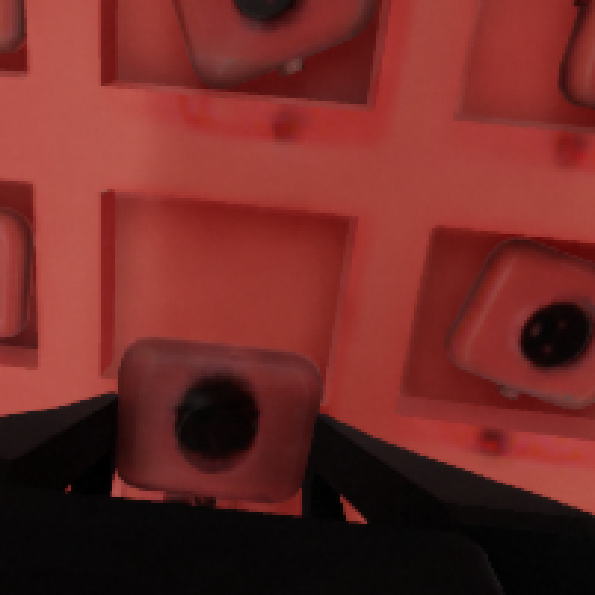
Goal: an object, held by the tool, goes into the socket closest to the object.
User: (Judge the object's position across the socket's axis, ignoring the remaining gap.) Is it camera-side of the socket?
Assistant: No.

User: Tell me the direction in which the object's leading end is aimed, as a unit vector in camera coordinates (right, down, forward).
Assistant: [0.05, -0.51, 0.86]

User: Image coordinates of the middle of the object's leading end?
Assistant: (215, 415)

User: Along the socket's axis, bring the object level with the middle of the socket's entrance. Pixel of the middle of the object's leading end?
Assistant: (231, 358)

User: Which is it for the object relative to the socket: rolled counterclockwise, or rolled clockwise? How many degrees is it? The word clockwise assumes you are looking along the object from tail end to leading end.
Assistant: Clockwise, 1 degree

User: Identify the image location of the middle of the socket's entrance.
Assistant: (219, 302)

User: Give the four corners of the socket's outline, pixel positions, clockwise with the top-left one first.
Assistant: (100, 188), (362, 216), (328, 406), (97, 377)

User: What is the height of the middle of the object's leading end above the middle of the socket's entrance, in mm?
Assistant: 35.1 mm

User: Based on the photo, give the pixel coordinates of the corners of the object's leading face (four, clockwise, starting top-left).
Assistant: (123, 329), (326, 352), (297, 491), (116, 471)

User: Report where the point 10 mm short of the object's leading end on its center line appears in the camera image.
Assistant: (214, 438)
